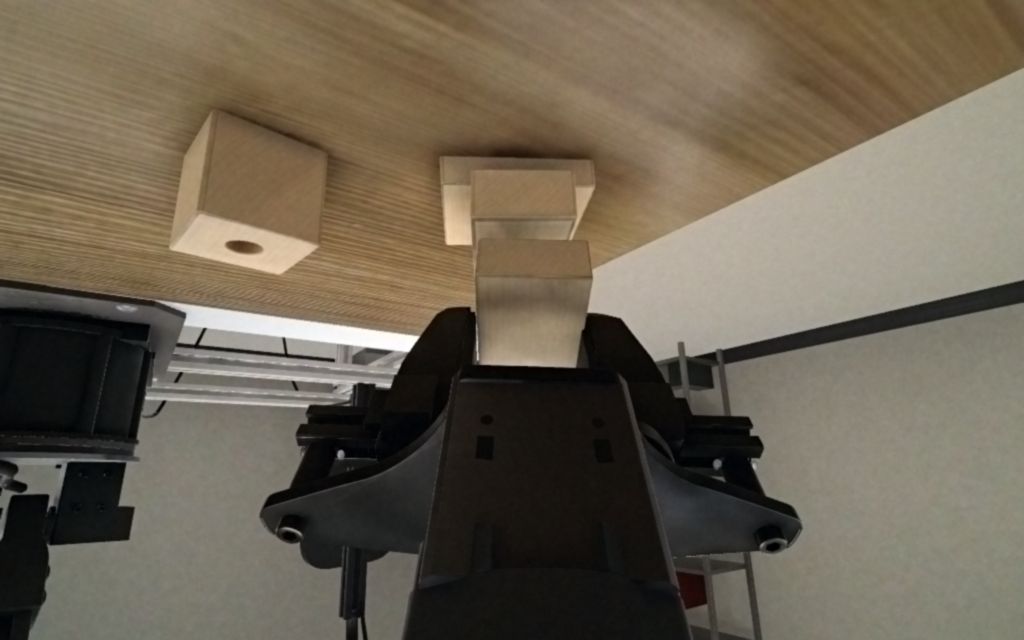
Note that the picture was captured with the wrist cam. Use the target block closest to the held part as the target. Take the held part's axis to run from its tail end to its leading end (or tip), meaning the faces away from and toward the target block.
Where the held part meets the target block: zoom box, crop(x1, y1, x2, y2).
crop(450, 170, 740, 460)
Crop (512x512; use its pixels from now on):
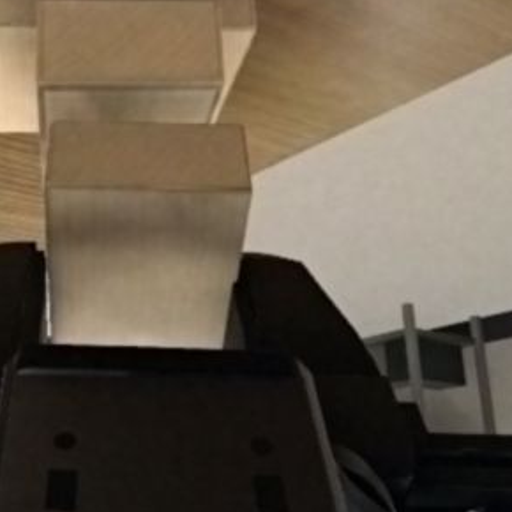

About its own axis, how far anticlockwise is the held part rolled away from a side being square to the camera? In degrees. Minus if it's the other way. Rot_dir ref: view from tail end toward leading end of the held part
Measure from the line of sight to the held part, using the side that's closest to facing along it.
-3.1

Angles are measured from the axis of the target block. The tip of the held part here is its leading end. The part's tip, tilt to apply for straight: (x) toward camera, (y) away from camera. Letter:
x

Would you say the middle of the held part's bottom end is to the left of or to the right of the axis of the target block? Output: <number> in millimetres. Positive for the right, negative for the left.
2.6

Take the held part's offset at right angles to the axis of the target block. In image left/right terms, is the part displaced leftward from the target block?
No

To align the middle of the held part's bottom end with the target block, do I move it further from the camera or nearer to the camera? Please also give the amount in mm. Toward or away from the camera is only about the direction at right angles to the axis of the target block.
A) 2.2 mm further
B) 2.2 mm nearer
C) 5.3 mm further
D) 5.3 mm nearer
C

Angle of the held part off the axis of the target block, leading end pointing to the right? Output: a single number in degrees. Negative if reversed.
1.0
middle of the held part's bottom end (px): [138, 259]
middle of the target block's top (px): [120, 163]
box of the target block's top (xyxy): [34, 86, 227, 219]
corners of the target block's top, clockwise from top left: [34, 86], [227, 86], [181, 217], [44, 219]
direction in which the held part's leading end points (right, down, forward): [0.01, -0.73, 0.68]
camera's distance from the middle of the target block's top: 17.5 cm
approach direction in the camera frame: [-0.02, -0.96, 0.28]
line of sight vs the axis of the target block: 67.5°
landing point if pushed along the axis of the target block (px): [134, 151]
